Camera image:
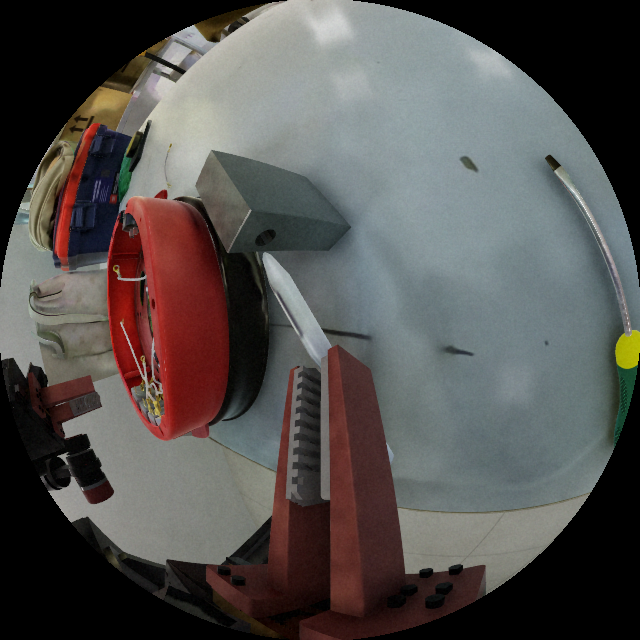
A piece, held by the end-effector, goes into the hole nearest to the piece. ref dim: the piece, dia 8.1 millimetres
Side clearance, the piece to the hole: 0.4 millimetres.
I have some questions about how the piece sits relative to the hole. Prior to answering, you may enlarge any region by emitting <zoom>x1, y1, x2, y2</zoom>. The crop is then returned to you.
<zoom>220, 190, 340, 310</zoom>
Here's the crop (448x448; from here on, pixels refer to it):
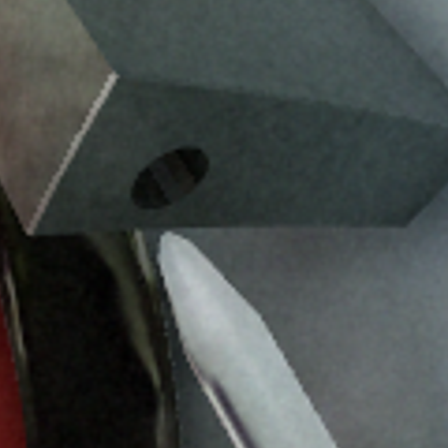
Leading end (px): (165, 234)
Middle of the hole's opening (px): (170, 179)
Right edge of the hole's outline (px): (208, 155)
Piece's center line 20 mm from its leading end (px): (256, 396)
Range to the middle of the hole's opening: 8.7 cm
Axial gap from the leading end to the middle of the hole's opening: 4.1 mm
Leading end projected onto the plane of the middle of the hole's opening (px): (148, 206)
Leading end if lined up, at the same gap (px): (188, 207)
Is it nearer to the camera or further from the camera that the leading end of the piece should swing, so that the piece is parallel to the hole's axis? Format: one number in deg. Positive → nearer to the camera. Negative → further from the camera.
-2
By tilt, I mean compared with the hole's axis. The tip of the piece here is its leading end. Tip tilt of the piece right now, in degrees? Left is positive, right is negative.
-2°
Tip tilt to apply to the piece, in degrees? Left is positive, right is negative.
+2°
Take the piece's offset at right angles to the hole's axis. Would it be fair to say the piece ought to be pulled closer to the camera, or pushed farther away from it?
pulled
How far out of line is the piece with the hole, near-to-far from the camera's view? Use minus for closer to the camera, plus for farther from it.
+2.2 mm
